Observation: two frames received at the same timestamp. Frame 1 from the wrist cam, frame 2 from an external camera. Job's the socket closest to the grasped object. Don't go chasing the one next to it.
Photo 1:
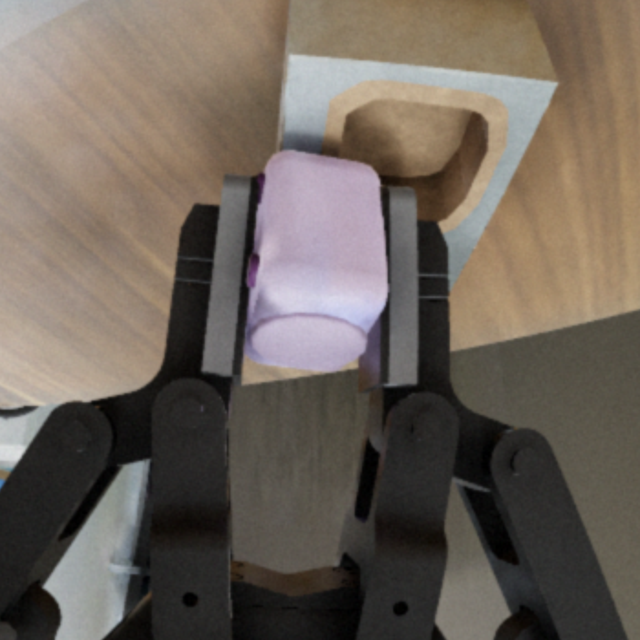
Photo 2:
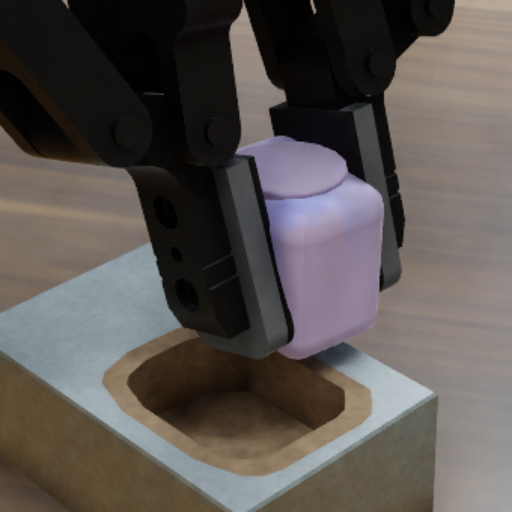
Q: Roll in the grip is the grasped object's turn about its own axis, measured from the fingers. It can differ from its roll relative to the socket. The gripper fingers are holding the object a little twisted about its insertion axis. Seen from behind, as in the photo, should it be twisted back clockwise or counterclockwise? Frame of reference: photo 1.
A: Counterclockwise
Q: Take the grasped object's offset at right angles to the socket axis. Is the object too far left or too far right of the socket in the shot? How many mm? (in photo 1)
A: Left, 20.3 mm
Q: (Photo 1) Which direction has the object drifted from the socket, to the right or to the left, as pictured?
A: It has drifted to the left.
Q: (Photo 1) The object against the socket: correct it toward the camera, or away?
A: toward the camera
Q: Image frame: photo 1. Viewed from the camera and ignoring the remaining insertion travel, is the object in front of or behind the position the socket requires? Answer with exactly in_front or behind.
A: behind
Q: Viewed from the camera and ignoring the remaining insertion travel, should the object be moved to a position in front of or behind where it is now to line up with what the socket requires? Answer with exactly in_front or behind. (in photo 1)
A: in_front
